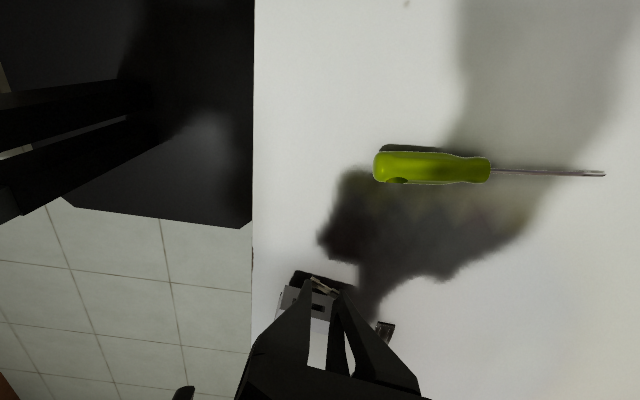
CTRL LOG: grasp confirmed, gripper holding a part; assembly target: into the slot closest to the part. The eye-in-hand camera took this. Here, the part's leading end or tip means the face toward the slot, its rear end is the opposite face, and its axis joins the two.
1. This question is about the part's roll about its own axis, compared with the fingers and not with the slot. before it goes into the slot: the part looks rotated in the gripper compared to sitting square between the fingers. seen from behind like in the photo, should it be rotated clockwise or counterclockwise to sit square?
counterclockwise

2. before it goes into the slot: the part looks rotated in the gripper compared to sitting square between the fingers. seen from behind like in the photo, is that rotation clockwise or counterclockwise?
clockwise

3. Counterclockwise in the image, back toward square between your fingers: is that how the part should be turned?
Yes

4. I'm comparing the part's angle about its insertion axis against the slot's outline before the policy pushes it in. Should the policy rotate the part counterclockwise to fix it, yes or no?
Yes.

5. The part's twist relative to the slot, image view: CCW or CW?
CW

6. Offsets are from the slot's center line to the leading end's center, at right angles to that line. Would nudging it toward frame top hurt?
No
